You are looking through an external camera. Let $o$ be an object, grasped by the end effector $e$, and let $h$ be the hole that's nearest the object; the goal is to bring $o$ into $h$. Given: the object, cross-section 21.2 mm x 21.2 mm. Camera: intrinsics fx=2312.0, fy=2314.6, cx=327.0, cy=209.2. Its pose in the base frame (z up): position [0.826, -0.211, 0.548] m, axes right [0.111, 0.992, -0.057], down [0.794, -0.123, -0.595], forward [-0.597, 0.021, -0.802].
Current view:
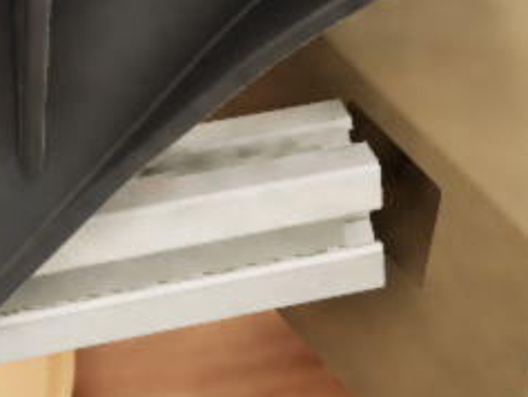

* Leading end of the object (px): (360, 192)
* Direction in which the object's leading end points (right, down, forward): [0.96, -0.18, 0.22]
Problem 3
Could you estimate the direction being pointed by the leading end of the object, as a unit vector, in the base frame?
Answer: [-0.17, 0.98, -0.12]
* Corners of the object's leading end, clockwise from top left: (336, 95), (380, 164), (384, 290), (342, 216)
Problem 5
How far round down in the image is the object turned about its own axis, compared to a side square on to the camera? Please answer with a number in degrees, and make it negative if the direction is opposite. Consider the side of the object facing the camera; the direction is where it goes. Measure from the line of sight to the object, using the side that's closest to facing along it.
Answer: 33
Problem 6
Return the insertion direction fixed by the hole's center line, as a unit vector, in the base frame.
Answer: [-0.50, 0.84, -0.20]
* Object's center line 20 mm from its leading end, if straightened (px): (250, 245)
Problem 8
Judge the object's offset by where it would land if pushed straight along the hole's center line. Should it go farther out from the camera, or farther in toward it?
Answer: Farther out from the camera, 4 mm.
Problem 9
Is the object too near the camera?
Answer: Yes
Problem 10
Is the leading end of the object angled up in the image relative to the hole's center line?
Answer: No
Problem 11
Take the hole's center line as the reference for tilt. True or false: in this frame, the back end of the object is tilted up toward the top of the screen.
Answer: True
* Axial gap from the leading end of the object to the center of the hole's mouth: 6 mm
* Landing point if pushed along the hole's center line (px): (392, 176)
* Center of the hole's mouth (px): (385, 194)
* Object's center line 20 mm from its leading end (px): (228, 217)
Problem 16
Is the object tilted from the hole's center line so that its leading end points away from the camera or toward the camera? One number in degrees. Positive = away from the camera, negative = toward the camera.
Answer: -15
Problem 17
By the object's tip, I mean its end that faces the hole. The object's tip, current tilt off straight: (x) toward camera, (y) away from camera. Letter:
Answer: x
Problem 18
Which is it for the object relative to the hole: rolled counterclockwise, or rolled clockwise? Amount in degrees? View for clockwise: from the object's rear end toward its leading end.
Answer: 18° counterclockwise
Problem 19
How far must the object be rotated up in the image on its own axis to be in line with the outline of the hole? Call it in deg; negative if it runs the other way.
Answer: -18
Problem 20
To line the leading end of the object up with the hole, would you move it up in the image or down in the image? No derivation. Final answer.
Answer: Down
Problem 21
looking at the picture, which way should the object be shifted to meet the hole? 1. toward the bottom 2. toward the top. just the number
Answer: 1
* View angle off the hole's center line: 60°
